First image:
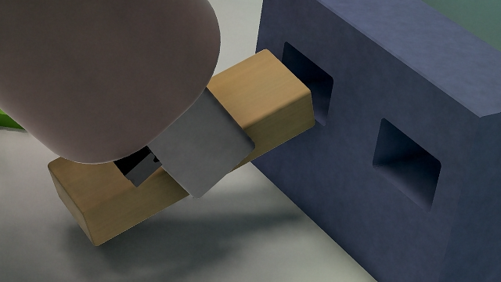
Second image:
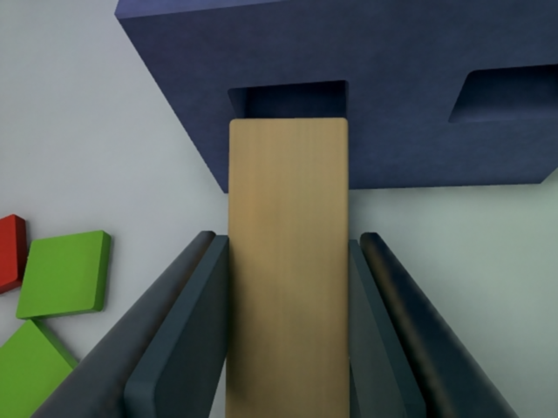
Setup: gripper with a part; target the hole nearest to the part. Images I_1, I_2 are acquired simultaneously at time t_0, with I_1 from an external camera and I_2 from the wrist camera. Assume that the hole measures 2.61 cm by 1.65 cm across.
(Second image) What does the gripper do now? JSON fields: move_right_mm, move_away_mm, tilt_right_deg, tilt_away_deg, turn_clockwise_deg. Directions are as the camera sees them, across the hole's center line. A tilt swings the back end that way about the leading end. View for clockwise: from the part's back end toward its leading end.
{"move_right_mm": 0.1, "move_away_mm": -0.2, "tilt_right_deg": -2, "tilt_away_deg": -21, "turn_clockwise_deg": -5}
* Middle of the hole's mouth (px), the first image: [304, 83]
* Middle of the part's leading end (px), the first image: [291, 85]
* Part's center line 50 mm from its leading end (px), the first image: [147, 163]
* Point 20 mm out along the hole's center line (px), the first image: [249, 93]
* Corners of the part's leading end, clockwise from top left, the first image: [266, 46], [312, 89], [317, 126], [272, 82]
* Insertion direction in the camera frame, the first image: [0.84, -0.17, 0.52]
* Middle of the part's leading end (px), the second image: [289, 127]
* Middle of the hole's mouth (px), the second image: [290, 110]
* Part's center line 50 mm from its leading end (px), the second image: [288, 353]
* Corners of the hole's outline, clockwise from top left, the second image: [225, 88], [349, 79], [347, 129], [243, 134]
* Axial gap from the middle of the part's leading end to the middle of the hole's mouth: 4.7 mm
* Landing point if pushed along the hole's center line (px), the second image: [289, 110]
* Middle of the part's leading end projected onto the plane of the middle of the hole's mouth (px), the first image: [304, 83]

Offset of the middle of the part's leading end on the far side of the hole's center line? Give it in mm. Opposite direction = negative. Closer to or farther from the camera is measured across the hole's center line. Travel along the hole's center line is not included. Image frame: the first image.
0.2
